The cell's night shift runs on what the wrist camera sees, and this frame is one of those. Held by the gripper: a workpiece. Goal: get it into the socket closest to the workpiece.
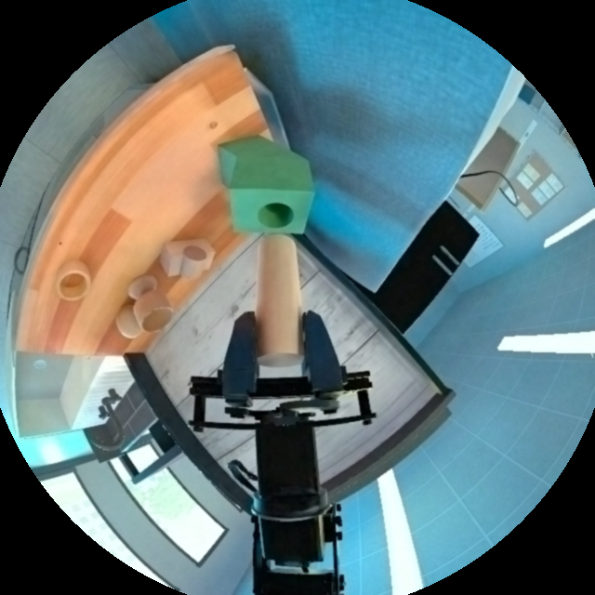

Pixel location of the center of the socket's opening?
(275,216)

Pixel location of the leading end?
(277,248)

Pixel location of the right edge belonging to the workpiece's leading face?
(295,247)

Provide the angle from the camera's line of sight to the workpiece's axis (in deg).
44°

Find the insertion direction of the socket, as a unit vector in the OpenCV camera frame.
[-0.07, -0.92, 0.39]

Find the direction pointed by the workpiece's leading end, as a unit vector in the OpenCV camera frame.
[-0.08, -0.84, 0.54]

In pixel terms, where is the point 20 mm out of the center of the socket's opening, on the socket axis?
(275,234)

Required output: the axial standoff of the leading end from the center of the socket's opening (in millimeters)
27 mm

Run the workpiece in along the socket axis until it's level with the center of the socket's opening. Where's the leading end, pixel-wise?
(276,222)

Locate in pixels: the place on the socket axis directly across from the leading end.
(276,241)

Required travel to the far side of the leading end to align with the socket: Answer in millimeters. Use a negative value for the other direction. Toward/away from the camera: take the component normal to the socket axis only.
-8

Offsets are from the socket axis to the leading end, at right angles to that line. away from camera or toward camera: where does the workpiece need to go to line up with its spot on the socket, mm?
toward camera, 8 mm

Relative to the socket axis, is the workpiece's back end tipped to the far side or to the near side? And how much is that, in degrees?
near side, 9°
